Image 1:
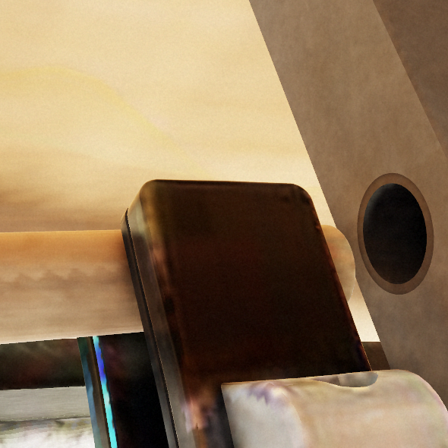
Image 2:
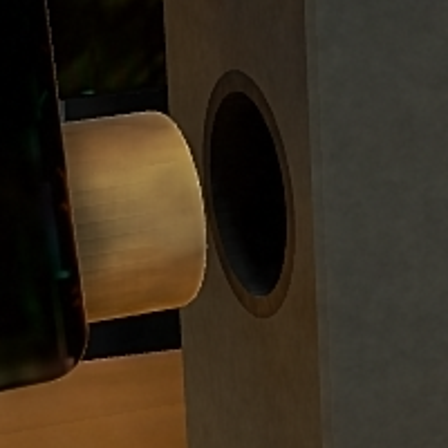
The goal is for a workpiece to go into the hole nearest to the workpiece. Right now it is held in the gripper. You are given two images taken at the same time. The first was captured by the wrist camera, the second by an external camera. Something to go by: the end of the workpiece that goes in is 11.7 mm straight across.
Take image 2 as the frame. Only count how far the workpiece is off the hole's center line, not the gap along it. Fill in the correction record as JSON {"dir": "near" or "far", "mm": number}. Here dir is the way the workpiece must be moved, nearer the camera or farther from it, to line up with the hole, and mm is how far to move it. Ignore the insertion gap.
{"dir": "far", "mm": 6.3}

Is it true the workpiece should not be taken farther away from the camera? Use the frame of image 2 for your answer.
No
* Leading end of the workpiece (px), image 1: (331, 269)
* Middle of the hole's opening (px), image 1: (393, 233)
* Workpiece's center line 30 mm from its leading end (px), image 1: (112, 280)
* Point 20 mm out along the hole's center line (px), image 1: (260, 243)
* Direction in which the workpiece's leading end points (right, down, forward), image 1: [0.85, 0.02, 0.53]
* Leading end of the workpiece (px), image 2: (177, 207)
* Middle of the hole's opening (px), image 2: (246, 194)
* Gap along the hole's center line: 6.8 mm
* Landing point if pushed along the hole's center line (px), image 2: (283, 192)
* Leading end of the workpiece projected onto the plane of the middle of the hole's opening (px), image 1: (373, 265)
